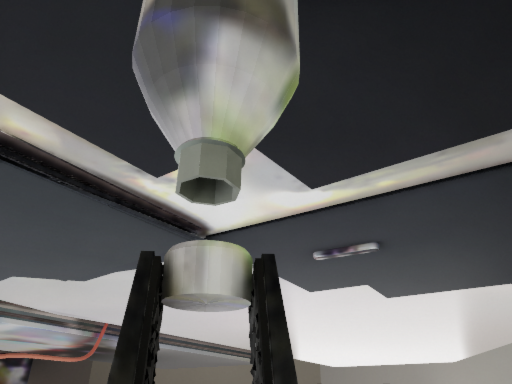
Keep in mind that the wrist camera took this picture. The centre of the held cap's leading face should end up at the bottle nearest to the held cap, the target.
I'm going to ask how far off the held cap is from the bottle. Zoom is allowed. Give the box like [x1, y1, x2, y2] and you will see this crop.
[120, 130, 300, 310]
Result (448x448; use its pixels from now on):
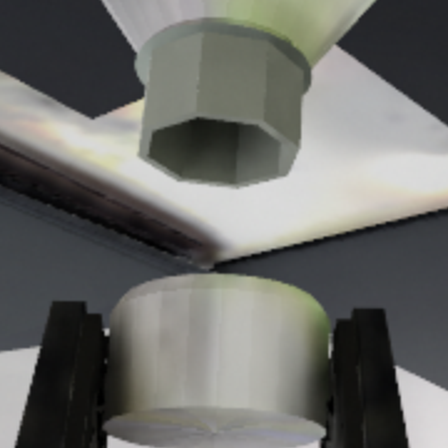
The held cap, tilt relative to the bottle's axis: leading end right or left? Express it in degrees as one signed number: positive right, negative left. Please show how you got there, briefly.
Leading end at [222, 307]
10 mm back along its center line: [218, 381]
If it were straight, that would be at [216, 381]
The difference has a component of 1.5 px right
At about 7.82 px/mm, that's 1.5 / 7.82 = 0.2 mm
Its tail end leans asin(0.2 / 10) = 1° that way, so its leading end points left
=> -1
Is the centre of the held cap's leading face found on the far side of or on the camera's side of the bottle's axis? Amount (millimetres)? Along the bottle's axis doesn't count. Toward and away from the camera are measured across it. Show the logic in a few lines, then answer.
Leading end at [222, 307], bottle at [218, 152]
Gap along the axis ≈ 22.2 mm
Pushed straight on, it lands at [233, 158]
Its miss has a component of 4.8 px away from the camera
Scale that way ≈ 3.21 px/mm
Offset = 4.8 / 3.21 = 1.5 mm
=> 1.5 mm to the far side
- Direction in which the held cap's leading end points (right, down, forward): [0.00, -0.90, 0.44]
